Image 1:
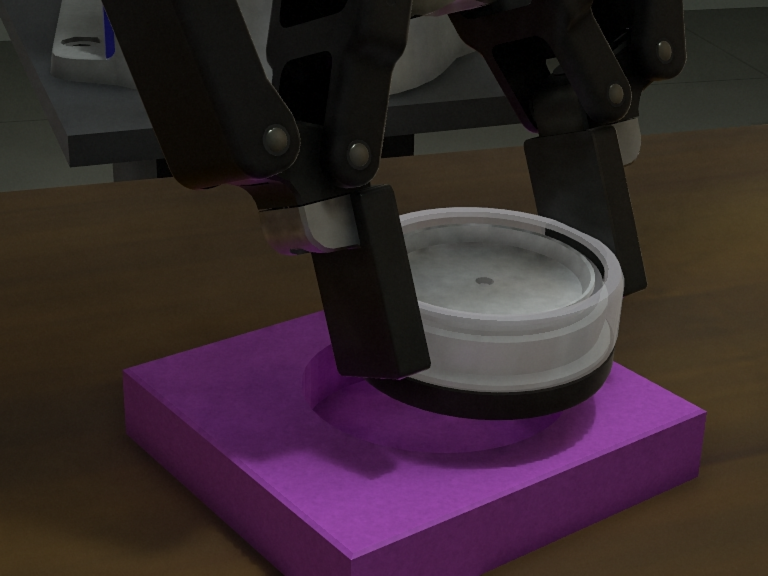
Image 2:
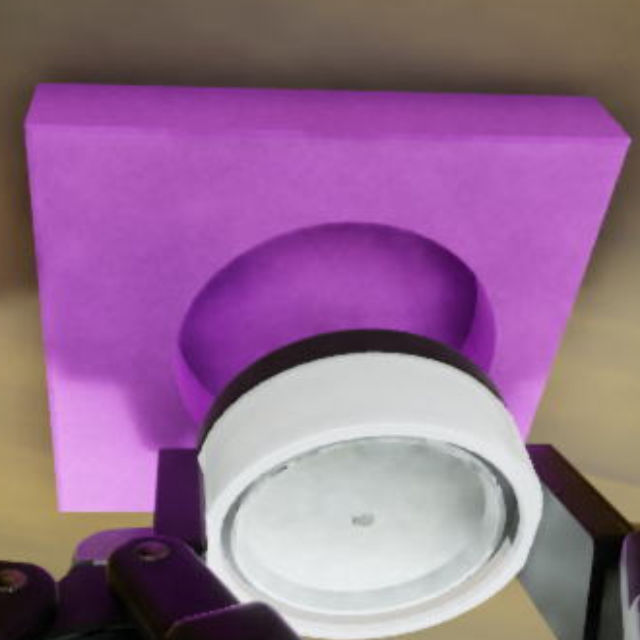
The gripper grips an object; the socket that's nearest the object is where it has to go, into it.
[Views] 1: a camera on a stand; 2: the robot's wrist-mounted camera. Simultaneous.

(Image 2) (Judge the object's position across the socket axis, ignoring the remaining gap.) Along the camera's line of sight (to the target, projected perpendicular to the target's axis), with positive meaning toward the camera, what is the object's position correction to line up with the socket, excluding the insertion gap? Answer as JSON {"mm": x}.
{"mm": 12}

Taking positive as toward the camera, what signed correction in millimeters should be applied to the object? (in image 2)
+12 mm

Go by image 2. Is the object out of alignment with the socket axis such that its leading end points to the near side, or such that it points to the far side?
near side
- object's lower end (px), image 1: [478, 353]
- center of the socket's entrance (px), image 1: [434, 382]
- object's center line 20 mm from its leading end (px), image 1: [485, 271]
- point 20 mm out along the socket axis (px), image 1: [438, 303]
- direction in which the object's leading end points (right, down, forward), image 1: [-0.04, 0.90, 0.44]
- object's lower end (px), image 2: [348, 446]
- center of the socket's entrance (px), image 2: [333, 361]
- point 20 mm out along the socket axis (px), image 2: [349, 433]
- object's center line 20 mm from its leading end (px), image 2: [365, 529]
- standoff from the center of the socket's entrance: 1.2 cm
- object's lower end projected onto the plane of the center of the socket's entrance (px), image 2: [340, 405]
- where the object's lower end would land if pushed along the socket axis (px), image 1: [476, 399]
